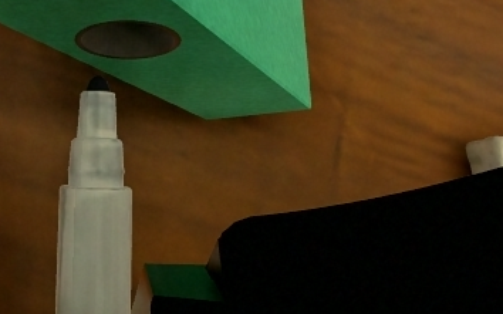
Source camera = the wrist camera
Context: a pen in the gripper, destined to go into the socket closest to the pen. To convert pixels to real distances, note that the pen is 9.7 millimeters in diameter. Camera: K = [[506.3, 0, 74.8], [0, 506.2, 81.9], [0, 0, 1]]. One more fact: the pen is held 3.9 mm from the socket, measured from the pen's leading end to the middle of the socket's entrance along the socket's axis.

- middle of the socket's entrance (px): (127, 41)
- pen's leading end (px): (98, 76)
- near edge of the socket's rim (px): (129, 23)
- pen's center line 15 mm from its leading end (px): (95, 186)
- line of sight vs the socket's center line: 69 degrees
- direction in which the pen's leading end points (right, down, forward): [0.03, -0.99, 0.15]
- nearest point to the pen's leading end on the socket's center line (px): (126, 69)
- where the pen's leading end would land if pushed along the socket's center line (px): (99, 49)
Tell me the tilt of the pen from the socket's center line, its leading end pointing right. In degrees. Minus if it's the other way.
0
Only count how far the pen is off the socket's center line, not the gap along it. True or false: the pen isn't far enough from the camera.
False
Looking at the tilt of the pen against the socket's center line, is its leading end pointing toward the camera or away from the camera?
toward
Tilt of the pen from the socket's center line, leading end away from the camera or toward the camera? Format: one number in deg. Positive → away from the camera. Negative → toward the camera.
-8
